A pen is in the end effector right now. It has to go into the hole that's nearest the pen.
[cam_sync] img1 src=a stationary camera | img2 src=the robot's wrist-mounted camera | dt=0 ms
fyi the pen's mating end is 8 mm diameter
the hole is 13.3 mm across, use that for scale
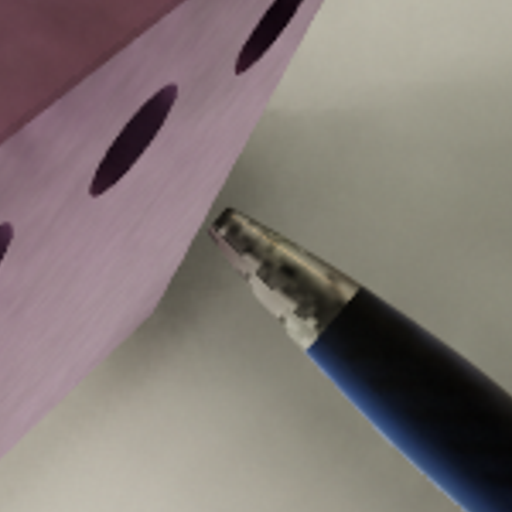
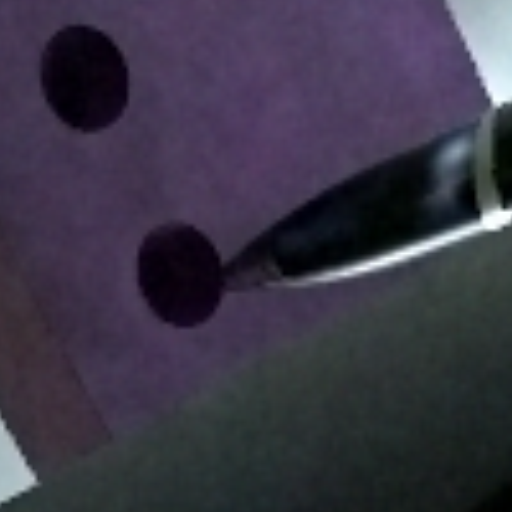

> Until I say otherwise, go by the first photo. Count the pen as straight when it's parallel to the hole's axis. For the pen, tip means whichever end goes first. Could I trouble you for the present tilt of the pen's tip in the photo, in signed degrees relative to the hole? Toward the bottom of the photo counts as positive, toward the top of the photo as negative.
-2°
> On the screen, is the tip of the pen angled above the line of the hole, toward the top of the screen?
Yes
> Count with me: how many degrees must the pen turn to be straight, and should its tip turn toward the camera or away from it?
6 degrees, away from the camera.
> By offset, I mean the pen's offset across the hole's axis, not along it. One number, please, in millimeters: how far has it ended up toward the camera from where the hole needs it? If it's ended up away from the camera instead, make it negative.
+1.8 mm
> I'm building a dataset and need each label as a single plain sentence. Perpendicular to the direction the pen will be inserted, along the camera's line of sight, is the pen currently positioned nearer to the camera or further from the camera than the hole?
It is positioned nearer to the camera.
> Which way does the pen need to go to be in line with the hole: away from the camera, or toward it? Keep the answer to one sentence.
It needs to go away from the camera.
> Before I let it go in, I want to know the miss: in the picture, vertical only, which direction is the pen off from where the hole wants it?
Down
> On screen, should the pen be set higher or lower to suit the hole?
higher
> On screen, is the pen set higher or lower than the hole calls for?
lower
